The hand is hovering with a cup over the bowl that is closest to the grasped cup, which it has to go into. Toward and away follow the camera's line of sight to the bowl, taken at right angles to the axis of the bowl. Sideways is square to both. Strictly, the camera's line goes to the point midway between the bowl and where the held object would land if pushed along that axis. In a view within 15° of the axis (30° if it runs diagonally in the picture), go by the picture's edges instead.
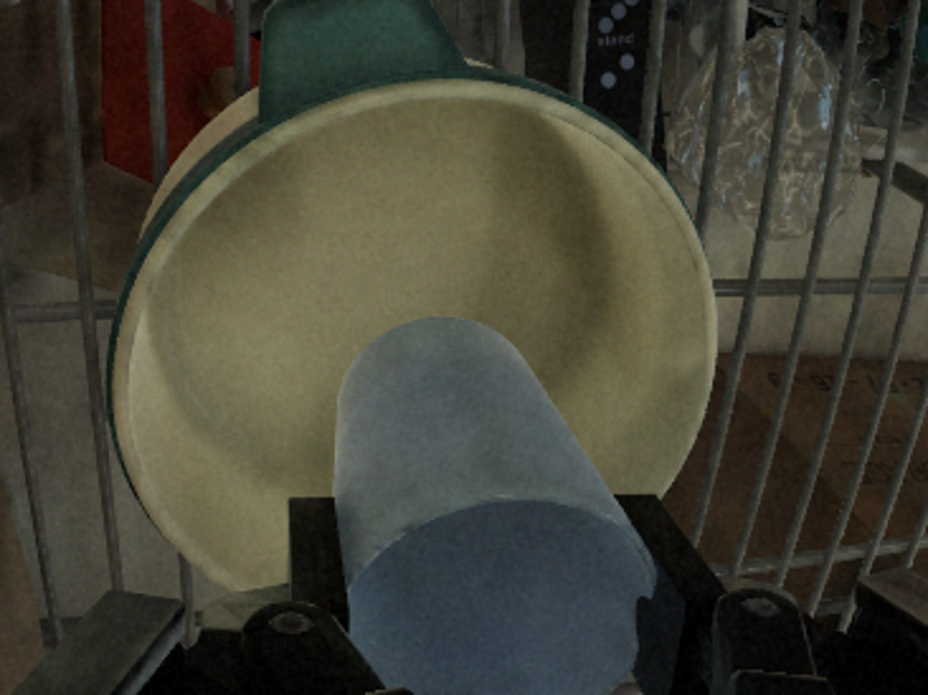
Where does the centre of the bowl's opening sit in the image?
[434, 400]

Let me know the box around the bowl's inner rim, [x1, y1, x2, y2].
[126, 99, 707, 627]

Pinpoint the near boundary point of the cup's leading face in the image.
[396, 322]

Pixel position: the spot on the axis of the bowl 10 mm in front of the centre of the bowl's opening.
[447, 426]

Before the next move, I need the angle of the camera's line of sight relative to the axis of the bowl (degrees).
33

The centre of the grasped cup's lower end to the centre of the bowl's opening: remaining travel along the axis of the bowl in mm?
2 mm

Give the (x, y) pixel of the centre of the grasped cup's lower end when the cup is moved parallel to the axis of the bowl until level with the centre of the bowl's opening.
[432, 397]

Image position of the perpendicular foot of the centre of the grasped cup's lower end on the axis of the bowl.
[437, 405]
